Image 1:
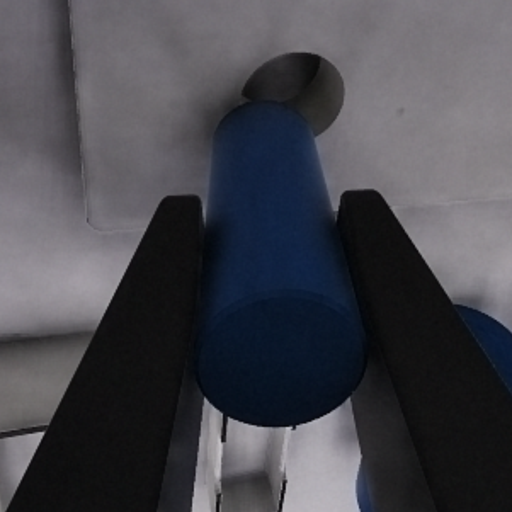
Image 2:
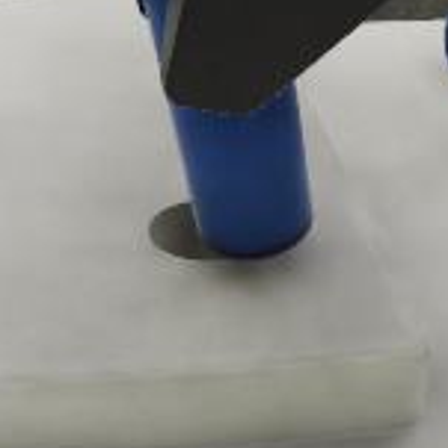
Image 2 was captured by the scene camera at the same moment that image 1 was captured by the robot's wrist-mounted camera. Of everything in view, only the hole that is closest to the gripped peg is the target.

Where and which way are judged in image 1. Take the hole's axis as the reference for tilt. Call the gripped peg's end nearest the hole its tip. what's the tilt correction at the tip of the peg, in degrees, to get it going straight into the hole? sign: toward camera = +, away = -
+14°

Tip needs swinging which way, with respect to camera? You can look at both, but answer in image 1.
Toward the camera.

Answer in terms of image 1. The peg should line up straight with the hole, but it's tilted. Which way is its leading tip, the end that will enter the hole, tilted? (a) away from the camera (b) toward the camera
a

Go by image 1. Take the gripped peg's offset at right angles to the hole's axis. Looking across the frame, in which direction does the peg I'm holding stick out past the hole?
To the left.

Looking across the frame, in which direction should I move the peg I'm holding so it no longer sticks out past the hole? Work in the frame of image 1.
To the right.

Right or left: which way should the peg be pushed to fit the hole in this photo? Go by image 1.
It should be pushed to the right.

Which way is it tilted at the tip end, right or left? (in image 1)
right

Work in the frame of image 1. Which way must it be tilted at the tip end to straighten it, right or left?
left

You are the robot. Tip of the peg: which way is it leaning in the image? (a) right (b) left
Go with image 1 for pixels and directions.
a

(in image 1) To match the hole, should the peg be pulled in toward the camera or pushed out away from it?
Pulled in

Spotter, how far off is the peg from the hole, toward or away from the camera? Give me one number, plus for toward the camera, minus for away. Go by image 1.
-3.4 mm
